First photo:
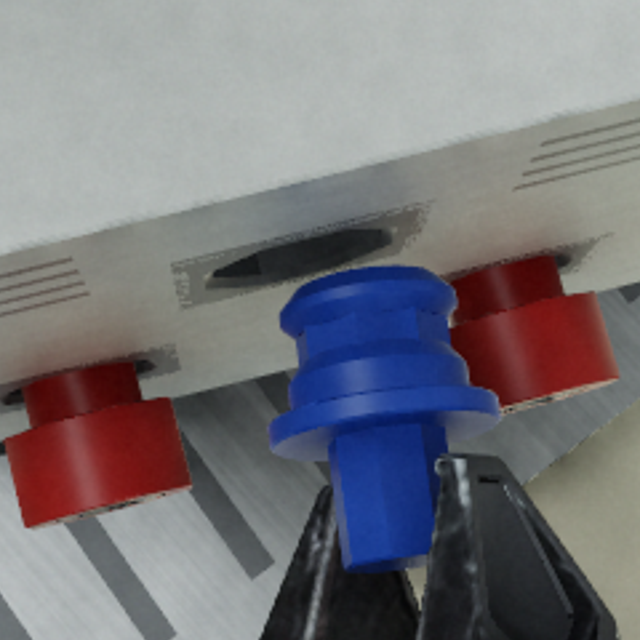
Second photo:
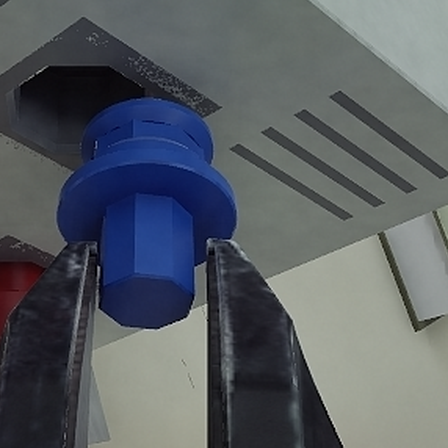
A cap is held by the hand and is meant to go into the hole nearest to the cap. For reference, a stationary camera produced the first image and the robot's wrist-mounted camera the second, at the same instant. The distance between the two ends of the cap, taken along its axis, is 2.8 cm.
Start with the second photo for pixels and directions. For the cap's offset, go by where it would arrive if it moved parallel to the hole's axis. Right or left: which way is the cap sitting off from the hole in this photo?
right
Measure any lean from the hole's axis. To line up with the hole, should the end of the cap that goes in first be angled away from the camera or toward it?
toward
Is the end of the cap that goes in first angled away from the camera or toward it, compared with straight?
away
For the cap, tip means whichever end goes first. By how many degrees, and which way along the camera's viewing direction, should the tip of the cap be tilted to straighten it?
9° toward the camera
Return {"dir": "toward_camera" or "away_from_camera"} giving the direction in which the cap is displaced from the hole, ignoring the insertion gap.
{"dir": "toward_camera"}
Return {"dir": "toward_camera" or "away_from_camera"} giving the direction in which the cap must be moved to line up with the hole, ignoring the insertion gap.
{"dir": "away_from_camera"}
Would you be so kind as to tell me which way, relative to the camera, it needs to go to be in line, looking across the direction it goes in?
Away from the camera
